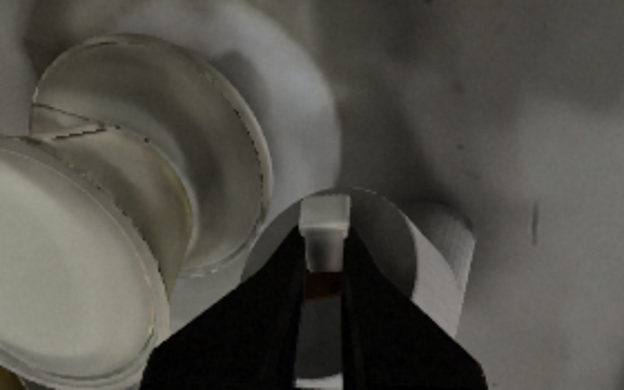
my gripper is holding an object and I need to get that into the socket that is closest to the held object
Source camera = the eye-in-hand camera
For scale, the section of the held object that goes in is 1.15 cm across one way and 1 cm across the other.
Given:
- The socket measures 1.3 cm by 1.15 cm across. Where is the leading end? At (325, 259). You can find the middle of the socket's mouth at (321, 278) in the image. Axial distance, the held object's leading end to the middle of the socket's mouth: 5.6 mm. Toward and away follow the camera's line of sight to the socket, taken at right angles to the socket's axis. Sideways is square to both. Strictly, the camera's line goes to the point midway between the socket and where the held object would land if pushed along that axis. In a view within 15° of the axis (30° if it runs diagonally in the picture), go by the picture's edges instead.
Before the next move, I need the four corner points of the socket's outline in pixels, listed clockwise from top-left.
(302, 264), (341, 256), (341, 293), (301, 300)

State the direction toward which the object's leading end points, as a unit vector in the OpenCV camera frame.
[0.04, 0.49, 0.87]

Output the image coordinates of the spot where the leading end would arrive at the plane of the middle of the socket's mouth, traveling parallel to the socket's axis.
(334, 266)

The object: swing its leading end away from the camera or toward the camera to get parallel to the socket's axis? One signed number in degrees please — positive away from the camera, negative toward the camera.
-19.2

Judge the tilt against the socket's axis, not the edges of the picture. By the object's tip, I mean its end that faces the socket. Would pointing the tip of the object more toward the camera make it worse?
No

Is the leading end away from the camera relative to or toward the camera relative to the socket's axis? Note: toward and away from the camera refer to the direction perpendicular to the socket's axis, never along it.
toward

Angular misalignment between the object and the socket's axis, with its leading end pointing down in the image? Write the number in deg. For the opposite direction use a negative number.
19.6

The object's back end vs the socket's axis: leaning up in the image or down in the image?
up
